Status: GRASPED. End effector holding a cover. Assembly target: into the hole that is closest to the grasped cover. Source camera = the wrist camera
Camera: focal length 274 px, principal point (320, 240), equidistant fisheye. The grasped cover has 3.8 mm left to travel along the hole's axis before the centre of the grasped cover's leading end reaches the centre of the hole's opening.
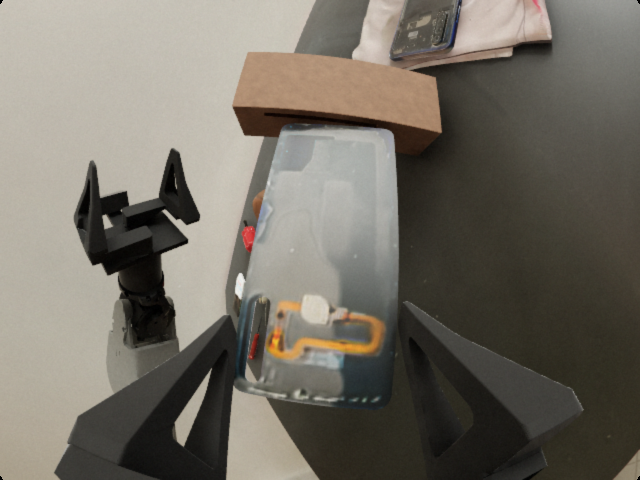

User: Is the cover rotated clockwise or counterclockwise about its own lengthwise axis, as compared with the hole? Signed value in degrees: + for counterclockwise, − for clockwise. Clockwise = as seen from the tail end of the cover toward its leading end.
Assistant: 7.0

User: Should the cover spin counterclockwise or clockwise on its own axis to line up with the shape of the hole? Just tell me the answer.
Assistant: Clockwise

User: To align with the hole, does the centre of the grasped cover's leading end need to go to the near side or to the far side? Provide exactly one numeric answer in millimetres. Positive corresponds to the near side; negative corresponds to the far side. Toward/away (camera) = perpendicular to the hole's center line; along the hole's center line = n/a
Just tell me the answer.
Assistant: -0.3

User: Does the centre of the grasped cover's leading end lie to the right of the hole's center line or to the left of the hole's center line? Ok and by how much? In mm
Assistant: 10.8 mm right

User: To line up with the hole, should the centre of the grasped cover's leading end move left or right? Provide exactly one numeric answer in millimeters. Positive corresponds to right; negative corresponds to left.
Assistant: -10.8

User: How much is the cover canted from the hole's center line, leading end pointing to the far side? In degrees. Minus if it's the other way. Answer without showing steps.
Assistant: 18.5

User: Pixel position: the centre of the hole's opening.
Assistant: (320, 118)

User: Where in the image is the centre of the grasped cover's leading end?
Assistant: (337, 125)

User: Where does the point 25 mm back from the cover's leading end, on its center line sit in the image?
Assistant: (335, 152)

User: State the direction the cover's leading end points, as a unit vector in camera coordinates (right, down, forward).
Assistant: [0.09, -0.91, 0.41]

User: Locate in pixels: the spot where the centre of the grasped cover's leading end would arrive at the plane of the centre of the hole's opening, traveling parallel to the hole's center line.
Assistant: (337, 120)

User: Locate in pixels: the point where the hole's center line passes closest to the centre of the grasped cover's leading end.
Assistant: (320, 123)
